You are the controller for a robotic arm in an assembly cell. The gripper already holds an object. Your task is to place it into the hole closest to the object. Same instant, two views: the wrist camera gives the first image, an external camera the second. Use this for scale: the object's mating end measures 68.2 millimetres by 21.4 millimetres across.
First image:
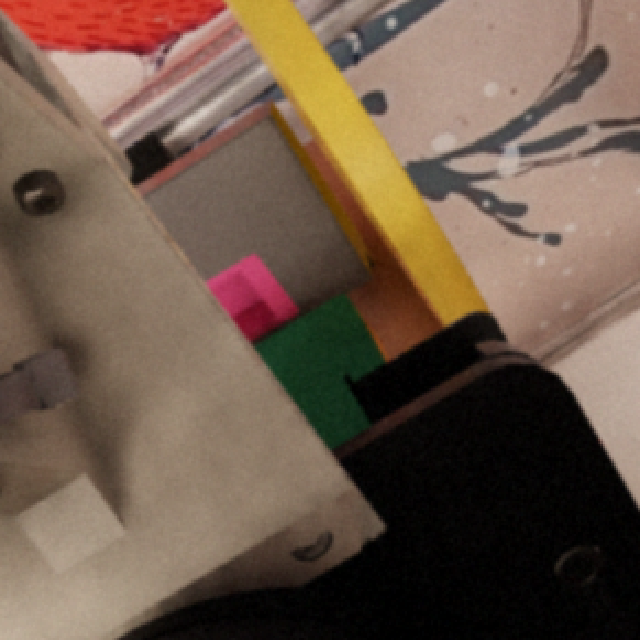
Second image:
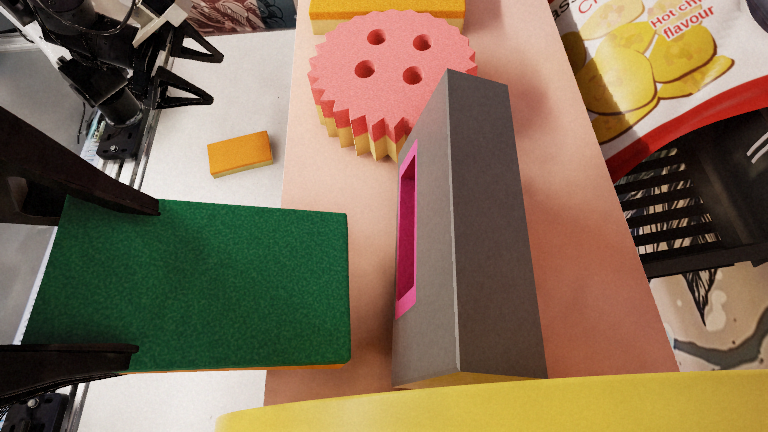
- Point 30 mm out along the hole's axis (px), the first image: (167, 383)
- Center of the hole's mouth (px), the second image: (406, 225)
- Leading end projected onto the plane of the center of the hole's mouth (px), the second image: (394, 294)
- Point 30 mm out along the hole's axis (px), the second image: (345, 214)
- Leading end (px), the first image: (273, 367)
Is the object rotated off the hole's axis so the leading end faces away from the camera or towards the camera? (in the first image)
Away
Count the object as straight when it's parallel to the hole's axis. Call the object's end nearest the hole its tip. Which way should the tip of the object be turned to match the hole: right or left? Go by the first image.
Right
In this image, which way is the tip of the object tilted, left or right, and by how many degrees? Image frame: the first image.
Left, 4 degrees
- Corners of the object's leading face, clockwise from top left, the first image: (168, 397), (345, 287), (377, 339), (204, 444)
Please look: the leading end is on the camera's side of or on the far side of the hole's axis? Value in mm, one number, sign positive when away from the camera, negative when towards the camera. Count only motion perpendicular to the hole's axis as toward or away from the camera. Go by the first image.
-7
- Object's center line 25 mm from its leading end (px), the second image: (289, 287)
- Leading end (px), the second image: (344, 288)
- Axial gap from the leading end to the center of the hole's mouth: 24 mm
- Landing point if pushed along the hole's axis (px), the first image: (274, 336)
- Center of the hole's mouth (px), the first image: (178, 341)
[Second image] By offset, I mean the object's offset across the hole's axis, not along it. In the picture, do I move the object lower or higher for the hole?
Move it higher in the picture.
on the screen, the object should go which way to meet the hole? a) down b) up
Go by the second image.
b
